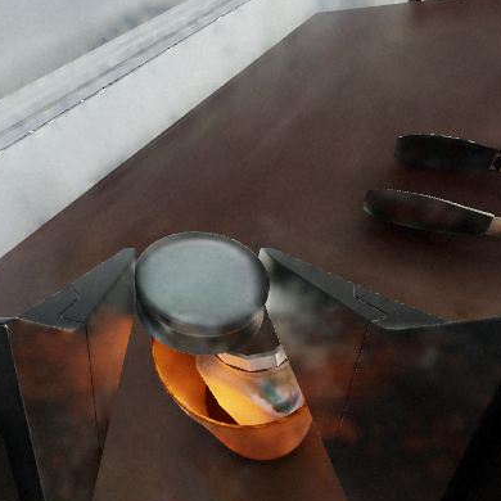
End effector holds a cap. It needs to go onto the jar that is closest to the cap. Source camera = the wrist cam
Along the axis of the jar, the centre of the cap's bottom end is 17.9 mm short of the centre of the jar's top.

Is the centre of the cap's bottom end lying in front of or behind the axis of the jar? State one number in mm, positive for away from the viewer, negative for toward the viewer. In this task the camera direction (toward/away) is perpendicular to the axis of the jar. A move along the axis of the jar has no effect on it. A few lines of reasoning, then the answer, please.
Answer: Lower end at (198, 298), jar at (247, 311)
Gap along the axis ≈ 17.9 mm
Pushed straight on, it lands at (208, 326)
Its miss has a component of 4.7 px toward the viewer
Scale that way ≈ 2.47 px/mm
Offset = 4.7 / 2.47 = 1.9 mm
Answer: -1.9
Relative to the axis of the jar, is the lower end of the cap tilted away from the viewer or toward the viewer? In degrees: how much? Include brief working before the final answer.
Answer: Lower end at (198, 298)
10 mm back along its center line: (200, 276)
If it were straight, that would be at (191, 280)
The difference has a component of 2.5 px away from the viewer
At about 2.54 px/mm, that's 2.5 / 2.54 = 1.0 mm
Its upper end leans asin(1.0 / 10) = 6° that way, so its lower end points toward the viewer
Answer: toward, 6°
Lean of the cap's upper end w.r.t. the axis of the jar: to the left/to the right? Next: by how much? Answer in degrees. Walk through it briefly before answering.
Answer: Lower end at (198, 298)
10 mm back along its center line: (200, 276)
If it were straight, that would be at (191, 280)
The difference has a component of 9.4 px to the right
At about 3.19 px/mm, that's 9.4 / 3.19 = 2.9 mm
Its upper end leans asin(2.9 / 10) = 17° that way, so its lower end points to the left
Answer: right, 17°
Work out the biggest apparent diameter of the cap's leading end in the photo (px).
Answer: 130 px
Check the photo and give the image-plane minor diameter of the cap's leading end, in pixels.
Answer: 98 px
